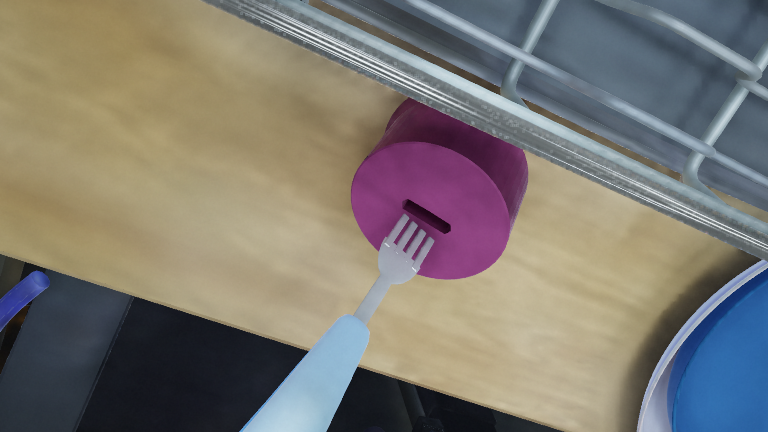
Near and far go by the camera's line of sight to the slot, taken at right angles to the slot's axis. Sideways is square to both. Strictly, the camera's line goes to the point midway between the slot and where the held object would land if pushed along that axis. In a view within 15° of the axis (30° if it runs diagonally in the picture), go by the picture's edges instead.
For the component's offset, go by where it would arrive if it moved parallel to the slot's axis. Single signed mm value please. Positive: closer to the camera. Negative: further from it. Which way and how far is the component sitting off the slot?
-5.1
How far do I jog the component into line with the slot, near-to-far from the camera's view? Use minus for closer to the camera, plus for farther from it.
-5.1 mm
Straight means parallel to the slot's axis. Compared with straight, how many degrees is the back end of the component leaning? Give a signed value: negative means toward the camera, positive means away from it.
+5°
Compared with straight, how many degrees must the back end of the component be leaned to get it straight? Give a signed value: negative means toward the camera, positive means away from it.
-5°
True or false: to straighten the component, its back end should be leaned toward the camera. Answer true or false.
true
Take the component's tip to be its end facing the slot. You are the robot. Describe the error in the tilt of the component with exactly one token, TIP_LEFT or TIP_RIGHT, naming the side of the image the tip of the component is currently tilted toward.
TIP_RIGHT
